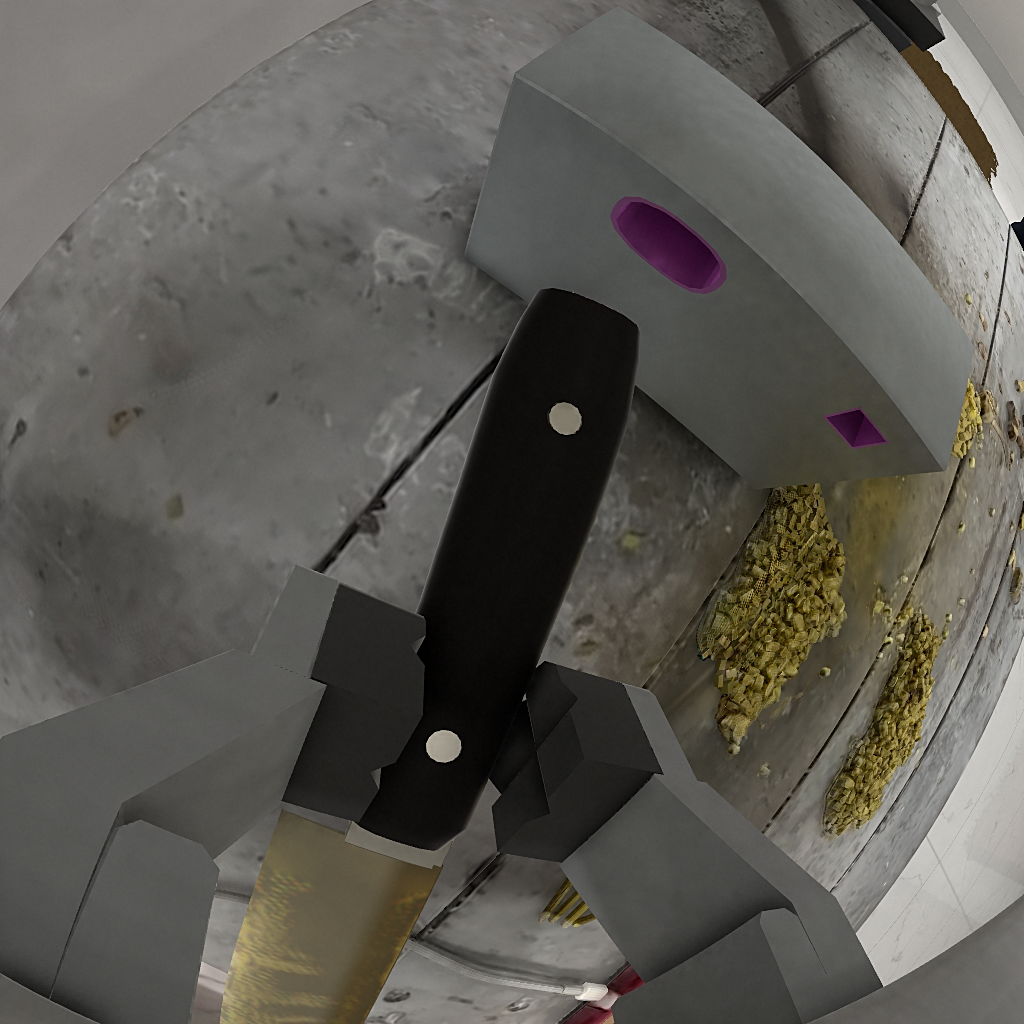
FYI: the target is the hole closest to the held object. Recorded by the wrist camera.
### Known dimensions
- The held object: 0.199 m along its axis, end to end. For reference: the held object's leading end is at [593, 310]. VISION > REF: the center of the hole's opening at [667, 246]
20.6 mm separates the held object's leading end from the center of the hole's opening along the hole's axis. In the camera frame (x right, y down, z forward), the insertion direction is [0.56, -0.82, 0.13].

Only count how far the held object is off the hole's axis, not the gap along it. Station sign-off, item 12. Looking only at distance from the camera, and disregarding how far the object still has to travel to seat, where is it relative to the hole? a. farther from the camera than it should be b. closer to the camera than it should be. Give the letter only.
b

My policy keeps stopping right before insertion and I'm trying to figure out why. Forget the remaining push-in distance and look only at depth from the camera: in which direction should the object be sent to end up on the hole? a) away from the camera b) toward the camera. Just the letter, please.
a

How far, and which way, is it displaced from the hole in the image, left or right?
3.2 mm left

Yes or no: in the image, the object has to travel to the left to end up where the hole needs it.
No

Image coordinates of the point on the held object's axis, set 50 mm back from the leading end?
[459, 659]

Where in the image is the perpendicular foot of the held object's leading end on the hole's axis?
[605, 331]

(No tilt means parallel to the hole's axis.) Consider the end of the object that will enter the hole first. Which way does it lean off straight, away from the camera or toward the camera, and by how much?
Away from the camera, 4°

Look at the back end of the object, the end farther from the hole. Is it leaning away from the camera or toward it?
Toward it

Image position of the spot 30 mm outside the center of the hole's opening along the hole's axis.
[572, 378]

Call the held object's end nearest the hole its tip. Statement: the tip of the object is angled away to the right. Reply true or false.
false

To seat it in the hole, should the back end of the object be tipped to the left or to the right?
left

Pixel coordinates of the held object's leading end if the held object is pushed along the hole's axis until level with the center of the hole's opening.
[658, 225]

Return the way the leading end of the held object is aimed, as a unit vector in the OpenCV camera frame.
[0.35, -0.92, 0.17]

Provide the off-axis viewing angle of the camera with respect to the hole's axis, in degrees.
49 deg

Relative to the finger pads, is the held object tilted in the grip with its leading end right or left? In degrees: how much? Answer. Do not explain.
0 deg
